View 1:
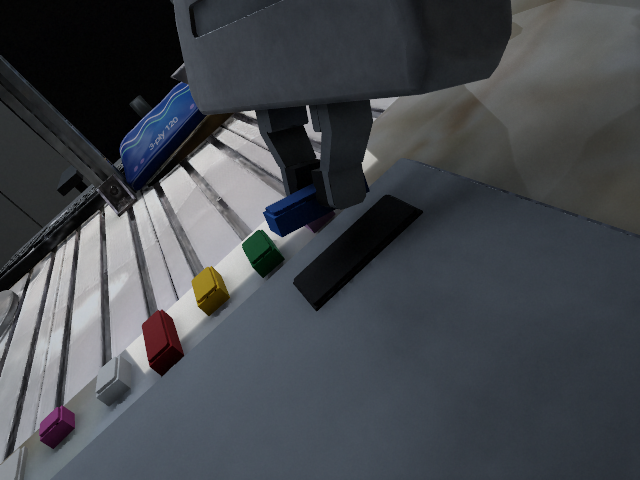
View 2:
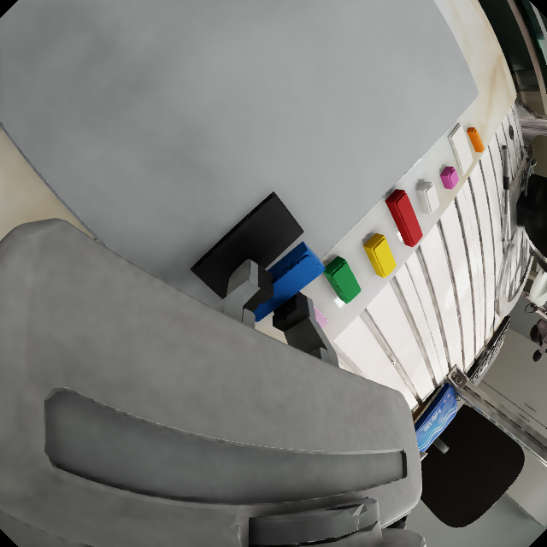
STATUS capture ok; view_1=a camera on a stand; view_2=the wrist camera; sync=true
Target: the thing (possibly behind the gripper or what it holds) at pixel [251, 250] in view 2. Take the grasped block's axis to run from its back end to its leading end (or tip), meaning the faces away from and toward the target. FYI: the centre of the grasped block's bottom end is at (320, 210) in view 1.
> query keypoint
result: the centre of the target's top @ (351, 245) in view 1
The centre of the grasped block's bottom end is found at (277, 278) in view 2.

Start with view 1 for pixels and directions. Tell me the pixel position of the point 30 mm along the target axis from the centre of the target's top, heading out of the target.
(313, 199)
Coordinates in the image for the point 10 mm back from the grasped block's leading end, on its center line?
(312, 191)
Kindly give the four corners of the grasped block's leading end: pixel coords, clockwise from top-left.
(270, 230), (354, 186), (370, 191), (282, 237)
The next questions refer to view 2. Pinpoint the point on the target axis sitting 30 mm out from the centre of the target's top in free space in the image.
(269, 266)
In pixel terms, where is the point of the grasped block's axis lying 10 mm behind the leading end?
(280, 290)
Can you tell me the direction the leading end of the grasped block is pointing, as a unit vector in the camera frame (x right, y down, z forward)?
[-0.15, -0.55, 0.82]
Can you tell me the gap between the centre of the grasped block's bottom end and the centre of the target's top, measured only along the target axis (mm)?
16.6
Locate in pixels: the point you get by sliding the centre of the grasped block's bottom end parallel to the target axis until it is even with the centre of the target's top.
(266, 269)
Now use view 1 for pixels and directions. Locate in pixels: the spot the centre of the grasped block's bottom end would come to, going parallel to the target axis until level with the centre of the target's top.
(339, 234)
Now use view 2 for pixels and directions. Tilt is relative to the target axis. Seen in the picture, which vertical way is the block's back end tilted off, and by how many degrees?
Down, 13.1°
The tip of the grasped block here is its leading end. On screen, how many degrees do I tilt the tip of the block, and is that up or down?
13.1°, down
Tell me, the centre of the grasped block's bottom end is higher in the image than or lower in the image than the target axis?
Lower
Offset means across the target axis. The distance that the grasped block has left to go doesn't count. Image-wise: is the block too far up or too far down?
Too far down
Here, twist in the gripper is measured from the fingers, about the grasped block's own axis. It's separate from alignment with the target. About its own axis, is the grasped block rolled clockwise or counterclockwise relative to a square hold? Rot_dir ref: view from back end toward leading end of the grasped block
Clockwise
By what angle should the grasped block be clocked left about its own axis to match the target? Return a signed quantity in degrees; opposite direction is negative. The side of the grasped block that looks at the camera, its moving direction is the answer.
-5.8
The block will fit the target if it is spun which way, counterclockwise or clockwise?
clockwise
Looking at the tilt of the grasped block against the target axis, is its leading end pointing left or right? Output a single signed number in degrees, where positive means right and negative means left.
12.4
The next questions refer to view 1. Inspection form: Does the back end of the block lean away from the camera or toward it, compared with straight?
The back end leans 4.5° away from the camera.
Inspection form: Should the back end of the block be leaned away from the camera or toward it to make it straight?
The back end should be leaned 4.5° toward the camera.
